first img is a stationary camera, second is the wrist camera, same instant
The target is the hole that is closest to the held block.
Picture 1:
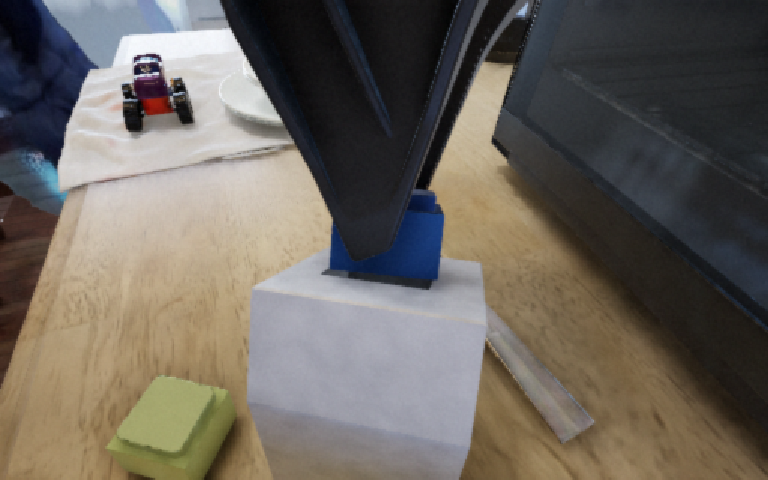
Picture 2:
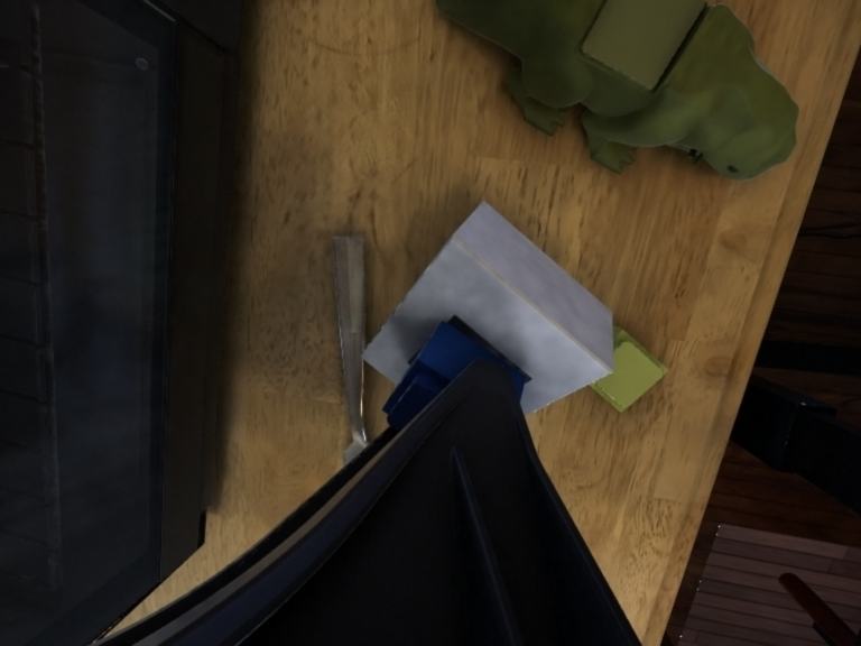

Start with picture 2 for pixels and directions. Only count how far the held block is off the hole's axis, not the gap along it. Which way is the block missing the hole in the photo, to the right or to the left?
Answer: It's missing it to the left.
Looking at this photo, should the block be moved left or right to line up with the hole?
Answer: It should be moved right.
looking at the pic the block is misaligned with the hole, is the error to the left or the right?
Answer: to the left
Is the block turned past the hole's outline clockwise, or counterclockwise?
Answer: counterclockwise
